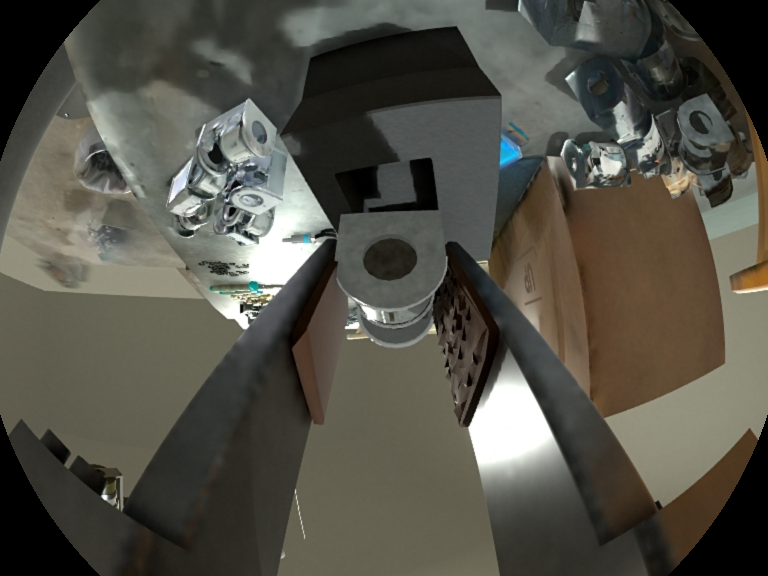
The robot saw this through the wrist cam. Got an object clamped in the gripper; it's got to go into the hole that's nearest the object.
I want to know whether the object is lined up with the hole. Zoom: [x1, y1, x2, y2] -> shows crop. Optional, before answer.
[280, 50, 590, 360]
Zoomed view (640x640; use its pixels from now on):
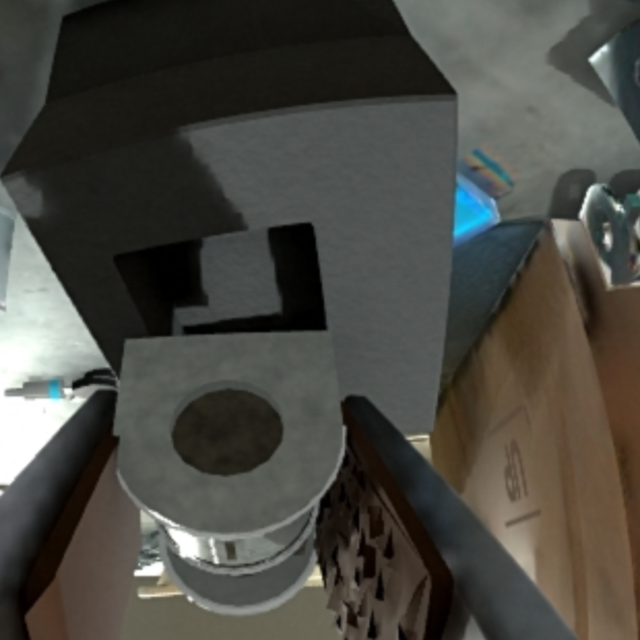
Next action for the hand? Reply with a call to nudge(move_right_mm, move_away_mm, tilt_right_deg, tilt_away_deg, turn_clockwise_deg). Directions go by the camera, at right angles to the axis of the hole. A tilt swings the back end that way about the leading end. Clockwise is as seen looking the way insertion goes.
nudge(-0.2, -0.3, -1, -1, -9)
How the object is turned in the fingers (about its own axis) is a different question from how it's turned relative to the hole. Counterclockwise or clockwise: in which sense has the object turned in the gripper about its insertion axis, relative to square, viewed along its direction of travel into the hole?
Counterclockwise
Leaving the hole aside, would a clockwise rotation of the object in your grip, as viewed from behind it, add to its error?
No
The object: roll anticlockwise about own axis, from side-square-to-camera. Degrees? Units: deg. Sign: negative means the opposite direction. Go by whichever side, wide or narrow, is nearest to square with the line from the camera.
3
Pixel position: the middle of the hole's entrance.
[235, 323]
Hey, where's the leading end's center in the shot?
[234, 410]
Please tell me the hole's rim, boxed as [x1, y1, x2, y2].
[110, 221, 334, 399]
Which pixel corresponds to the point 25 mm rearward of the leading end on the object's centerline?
[234, 556]
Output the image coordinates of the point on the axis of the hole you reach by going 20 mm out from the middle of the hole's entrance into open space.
[233, 412]
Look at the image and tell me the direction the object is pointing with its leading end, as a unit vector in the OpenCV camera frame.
[0.02, -0.89, 0.45]
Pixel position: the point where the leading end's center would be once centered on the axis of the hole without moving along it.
[233, 409]
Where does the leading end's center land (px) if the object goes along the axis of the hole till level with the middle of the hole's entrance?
[236, 324]
